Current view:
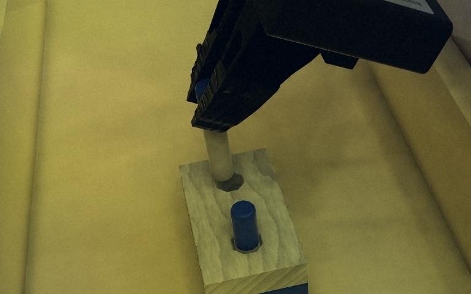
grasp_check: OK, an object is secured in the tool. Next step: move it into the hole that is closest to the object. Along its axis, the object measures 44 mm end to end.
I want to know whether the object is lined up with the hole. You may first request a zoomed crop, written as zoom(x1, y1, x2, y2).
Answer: zoom(180, 100, 290, 210)
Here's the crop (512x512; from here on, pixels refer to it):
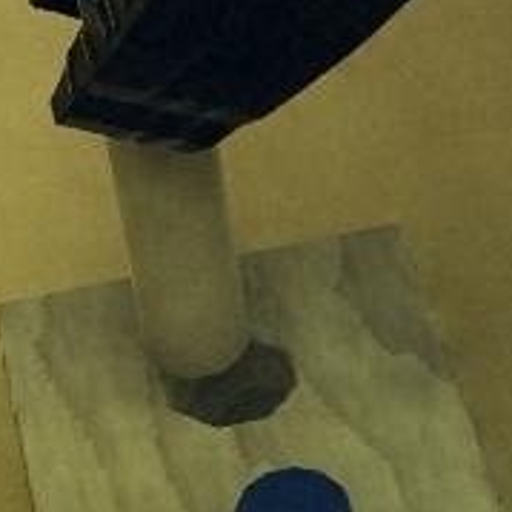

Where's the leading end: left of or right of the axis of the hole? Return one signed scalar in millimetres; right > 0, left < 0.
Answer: -2

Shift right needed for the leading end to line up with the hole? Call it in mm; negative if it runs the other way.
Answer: +2

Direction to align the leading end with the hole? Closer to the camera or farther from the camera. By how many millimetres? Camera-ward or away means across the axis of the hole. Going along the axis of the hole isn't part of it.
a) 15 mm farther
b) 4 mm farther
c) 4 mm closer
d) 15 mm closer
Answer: c

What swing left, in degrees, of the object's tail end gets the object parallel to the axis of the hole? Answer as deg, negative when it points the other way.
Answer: -1

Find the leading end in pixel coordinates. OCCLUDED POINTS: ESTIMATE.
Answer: [197, 343]

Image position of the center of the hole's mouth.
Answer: [230, 377]

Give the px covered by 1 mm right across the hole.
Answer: 12.1

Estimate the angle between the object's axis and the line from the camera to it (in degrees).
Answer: 46

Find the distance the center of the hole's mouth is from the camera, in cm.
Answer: 29.3 cm

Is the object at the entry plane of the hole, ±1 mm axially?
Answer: yes

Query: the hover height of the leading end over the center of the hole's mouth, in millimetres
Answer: 0

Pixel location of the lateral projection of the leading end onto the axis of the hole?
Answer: [229, 375]

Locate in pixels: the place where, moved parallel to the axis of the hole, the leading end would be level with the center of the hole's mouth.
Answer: [197, 345]
